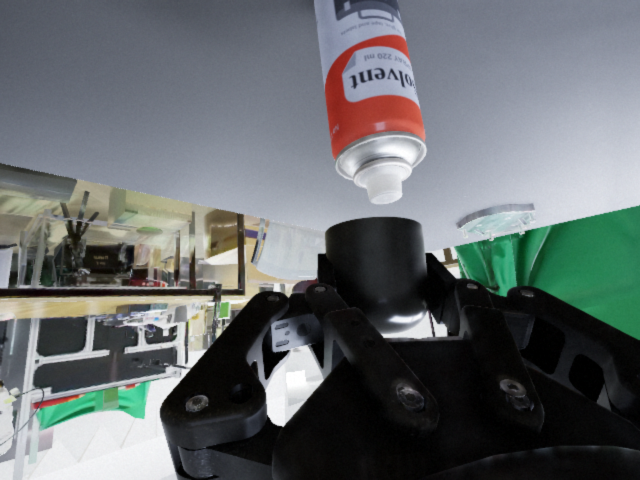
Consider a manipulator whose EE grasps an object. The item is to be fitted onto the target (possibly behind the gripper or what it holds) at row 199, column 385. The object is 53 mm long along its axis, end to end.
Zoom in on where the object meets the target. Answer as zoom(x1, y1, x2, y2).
zoom(240, 120, 460, 340)
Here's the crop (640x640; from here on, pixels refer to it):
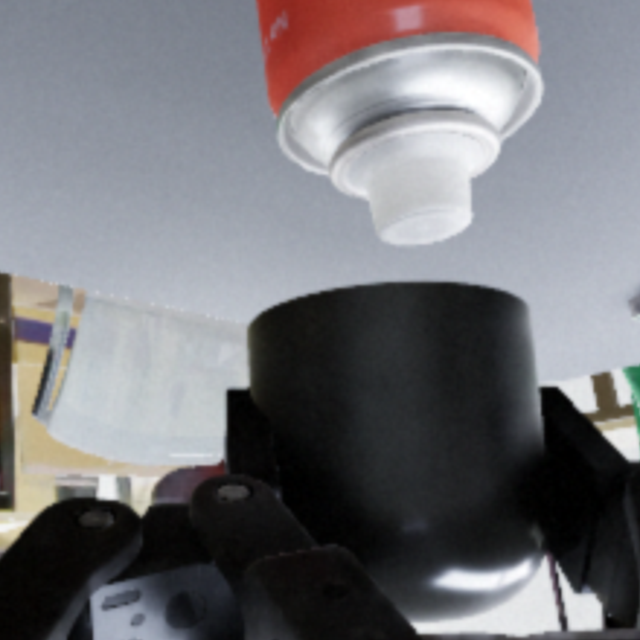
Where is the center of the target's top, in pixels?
x=424, y=229
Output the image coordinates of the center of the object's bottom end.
x=385, y=326
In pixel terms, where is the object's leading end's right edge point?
x=530, y=314
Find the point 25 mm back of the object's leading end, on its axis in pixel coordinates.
x=394, y=459
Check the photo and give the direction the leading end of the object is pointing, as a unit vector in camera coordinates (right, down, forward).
[-0.02, -0.97, 0.26]
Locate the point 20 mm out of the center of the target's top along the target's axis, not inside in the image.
x=441, y=332
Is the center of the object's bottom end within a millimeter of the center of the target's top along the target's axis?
No
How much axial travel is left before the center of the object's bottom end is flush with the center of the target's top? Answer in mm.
16.6 mm
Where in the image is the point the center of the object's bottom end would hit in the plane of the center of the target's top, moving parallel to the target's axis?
x=373, y=243
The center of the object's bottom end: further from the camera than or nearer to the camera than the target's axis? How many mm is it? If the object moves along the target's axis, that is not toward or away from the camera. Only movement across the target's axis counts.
Further, 2.8 mm
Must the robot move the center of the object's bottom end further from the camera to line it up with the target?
No
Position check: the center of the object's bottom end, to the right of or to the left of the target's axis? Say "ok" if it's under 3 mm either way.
Left
